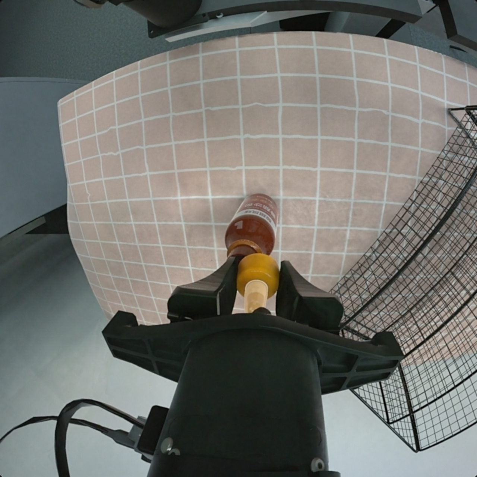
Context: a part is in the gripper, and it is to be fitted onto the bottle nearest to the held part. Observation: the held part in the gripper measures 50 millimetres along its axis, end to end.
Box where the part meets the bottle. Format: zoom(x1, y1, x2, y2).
zoom(210, 210, 350, 350)
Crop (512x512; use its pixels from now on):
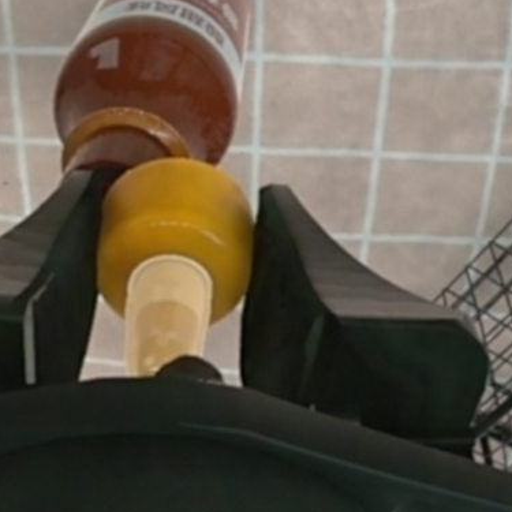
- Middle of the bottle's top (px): x=109, y=209
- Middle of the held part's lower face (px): x=176, y=224
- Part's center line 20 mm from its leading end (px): x=172, y=283
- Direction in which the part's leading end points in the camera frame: [0.11, -0.44, 0.89]
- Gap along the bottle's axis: 5.4 mm
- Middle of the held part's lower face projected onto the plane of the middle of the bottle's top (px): x=179, y=210

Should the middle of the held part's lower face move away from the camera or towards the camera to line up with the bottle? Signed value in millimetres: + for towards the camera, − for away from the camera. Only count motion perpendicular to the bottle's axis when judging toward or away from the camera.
-4.8

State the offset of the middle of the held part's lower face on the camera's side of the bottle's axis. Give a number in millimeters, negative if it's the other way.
4.8

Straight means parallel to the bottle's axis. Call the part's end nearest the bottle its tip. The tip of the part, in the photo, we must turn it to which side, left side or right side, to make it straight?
right

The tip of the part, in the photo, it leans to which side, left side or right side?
left
